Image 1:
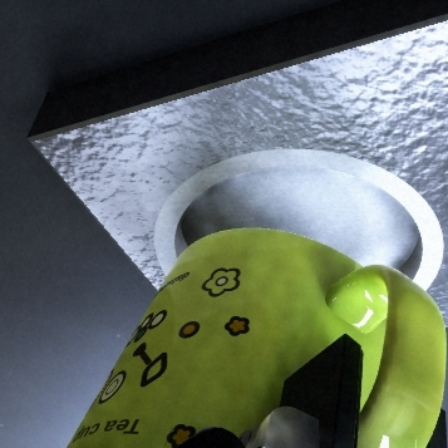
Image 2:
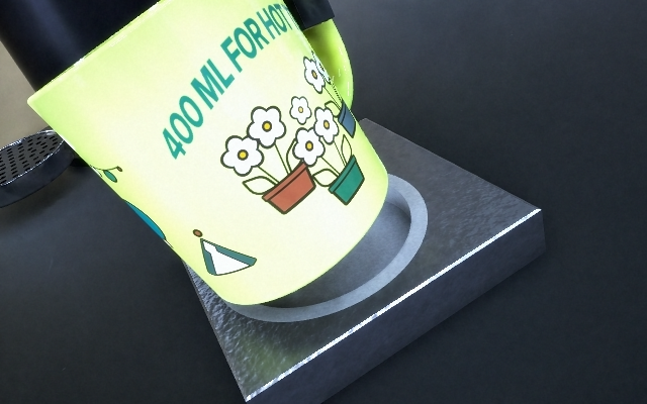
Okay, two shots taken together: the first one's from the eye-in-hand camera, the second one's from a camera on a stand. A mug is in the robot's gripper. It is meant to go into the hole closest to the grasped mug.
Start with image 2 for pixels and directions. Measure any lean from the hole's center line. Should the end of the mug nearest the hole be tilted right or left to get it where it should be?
left
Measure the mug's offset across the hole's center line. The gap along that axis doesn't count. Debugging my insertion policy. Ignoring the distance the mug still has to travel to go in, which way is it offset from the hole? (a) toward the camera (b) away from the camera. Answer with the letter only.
a
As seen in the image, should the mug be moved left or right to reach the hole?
Right
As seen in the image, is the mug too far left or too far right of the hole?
Too far left
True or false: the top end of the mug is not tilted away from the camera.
False
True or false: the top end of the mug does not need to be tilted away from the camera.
True
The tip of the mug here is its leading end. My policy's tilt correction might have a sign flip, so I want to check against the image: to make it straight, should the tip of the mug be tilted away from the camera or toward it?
The tip should be tilted away from the camera.
